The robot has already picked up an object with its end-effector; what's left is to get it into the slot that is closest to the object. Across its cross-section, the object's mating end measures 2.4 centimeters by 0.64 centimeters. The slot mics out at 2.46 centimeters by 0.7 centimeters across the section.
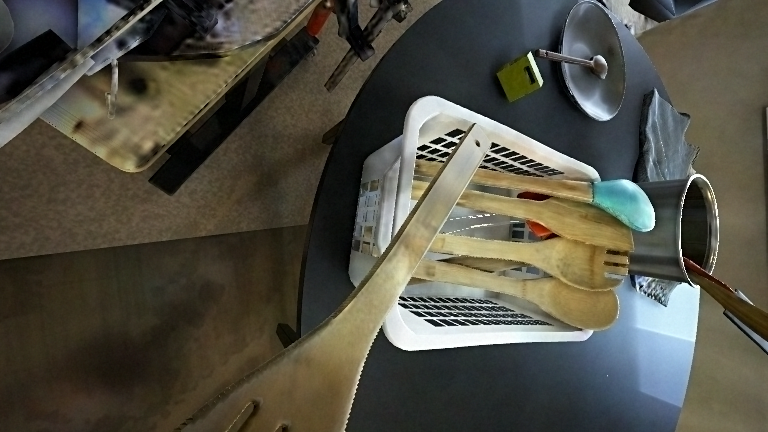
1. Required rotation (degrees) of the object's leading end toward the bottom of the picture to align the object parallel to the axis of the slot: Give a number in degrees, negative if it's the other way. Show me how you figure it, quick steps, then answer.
Leading end at (481, 134)
50 mm back along its center line: (460, 164)
If it were straight, that would be at (464, 160)
The difference has a component of 4.3 px toward the bottom of the picture
At about 1.28 px/mm, that's 4.3 / 1.28 = 3.4 mm
Its tail end leans asin(3.4 / 50) = 4° that way, so its leading end points toward the top of the picture
Final answer: +4
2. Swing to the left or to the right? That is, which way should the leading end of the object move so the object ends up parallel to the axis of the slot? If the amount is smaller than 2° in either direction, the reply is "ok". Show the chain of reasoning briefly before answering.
Leading end at (481, 134)
50 mm back along its center line: (460, 164)
If it were straight, that would be at (464, 160)
The difference has a component of 3.5 px to the left
At about 1.42 px/mm, that's 3.5 / 1.42 = 2.5 mm
Its tail end leans asin(2.5 / 50) = 3° that way, so its leading end points to the right
Final answer: Left
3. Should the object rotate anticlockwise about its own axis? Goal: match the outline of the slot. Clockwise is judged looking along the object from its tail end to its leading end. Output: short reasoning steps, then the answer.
Across its leading end, its midline runs from (473, 123) to (489, 145)
Matched to the slot, that would run from (475, 122) to (487, 146)
So it's rolled about 8° anticlockwise
Final answer: No
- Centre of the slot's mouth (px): (529, 75)
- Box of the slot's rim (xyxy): [523, 65, 535, 85]
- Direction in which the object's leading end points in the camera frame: [0.50, -0.59, 0.63]
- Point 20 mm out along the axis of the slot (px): (527, 79)
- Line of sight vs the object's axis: 29°
